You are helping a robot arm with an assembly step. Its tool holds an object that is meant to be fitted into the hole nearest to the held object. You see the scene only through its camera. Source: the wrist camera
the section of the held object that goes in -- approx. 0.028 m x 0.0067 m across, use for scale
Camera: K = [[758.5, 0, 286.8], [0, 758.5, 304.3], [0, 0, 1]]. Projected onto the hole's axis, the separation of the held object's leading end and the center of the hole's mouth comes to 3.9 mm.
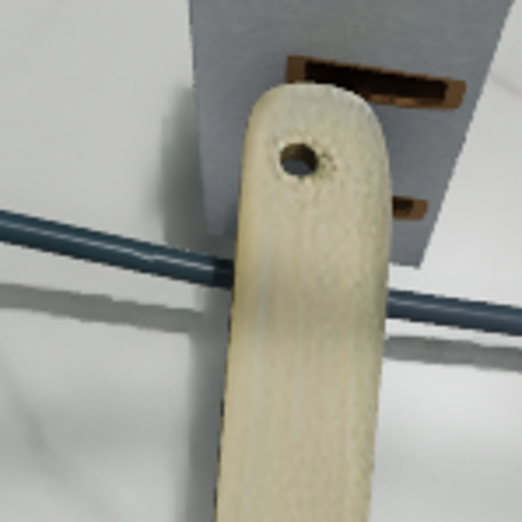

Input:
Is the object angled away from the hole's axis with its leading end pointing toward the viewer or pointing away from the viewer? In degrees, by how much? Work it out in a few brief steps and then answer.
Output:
If it were straight, the object would be seen about 43° from end-on
It's seen about 53° from end-on
Its tail end leans 53 - 43 = 10° away from the viewer, so its leading end points toward the viewer
Answer: Toward, 10°

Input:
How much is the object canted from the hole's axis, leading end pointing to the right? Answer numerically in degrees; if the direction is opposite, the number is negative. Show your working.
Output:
Leading end at x=317, y=91
50 mm back along its center line: x=307, y=330
If it were straight, that would be at x=271, y=304
The difference has a component of 39.5 px to the right
At about 5.95 px/mm, that's 39.5 / 5.95 = 6.6 mm
Its tail end leans asin(6.6 / 50) = 8° that way, so its leading end points to the left
Answer: -8
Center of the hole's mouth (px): x=373, y=85
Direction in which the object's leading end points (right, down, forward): [0.05, -0.93, 0.37]
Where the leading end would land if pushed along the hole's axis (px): x=320, y=77
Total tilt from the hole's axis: 12°
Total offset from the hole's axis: 10.7 mm
